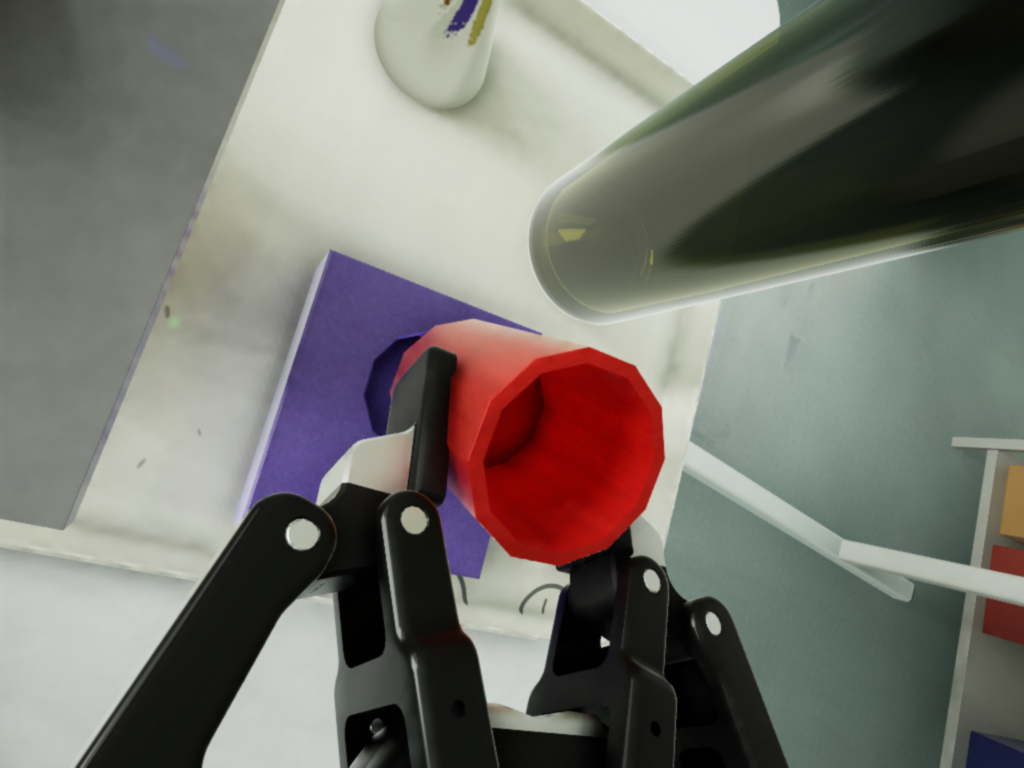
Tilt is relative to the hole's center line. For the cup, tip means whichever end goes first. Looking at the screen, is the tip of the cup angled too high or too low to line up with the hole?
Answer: Too high

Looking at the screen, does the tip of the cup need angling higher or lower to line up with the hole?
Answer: Lower

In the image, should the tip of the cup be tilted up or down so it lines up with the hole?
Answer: down

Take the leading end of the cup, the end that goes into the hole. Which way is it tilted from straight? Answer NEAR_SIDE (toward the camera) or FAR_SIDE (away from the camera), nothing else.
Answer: FAR_SIDE

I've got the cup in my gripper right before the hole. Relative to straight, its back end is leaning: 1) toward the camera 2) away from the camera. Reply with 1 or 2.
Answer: 1

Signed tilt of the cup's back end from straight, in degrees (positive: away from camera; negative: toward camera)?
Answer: -3°
